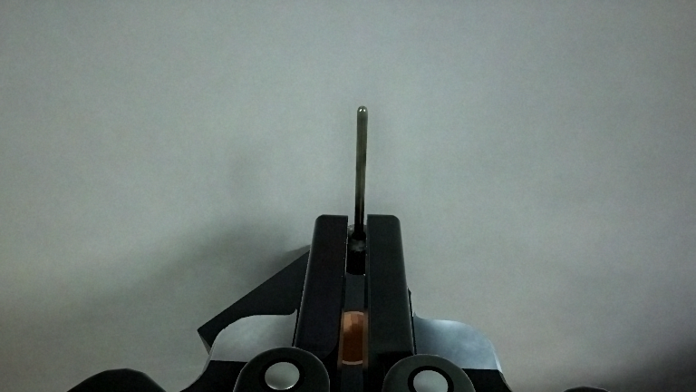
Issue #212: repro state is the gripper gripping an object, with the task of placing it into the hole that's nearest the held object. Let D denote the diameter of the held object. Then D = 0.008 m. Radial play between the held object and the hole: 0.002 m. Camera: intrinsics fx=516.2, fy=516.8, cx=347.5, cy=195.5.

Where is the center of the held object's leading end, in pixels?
(357, 261)
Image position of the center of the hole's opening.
(352, 336)
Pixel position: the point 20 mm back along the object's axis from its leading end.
(360, 192)
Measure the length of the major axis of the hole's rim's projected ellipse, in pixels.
54
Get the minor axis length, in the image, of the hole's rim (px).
48
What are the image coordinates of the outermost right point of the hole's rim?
(379, 335)
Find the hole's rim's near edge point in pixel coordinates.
(354, 361)
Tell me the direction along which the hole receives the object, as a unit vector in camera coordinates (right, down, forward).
[0.05, 0.71, 0.70]
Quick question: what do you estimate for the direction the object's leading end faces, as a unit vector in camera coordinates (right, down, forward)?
[-0.01, 0.73, 0.68]
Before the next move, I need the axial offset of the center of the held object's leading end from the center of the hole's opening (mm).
16.7
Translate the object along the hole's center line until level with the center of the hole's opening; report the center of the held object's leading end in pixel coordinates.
(360, 306)
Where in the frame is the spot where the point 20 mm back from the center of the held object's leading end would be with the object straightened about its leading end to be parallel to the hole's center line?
(353, 194)
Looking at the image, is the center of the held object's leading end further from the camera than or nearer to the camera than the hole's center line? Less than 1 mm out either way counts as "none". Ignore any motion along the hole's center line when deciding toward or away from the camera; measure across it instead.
further
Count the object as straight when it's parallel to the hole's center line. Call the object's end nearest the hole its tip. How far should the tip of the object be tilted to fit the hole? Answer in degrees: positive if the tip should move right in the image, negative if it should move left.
+3.4°
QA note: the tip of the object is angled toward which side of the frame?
Left
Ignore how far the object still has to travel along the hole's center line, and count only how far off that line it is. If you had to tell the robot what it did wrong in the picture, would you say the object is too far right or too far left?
I'd say it's too far right.
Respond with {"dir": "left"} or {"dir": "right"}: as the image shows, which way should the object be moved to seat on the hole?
{"dir": "left"}
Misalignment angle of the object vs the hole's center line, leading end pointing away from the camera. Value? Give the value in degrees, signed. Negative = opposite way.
-1.6
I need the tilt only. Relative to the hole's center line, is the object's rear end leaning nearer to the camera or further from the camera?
further
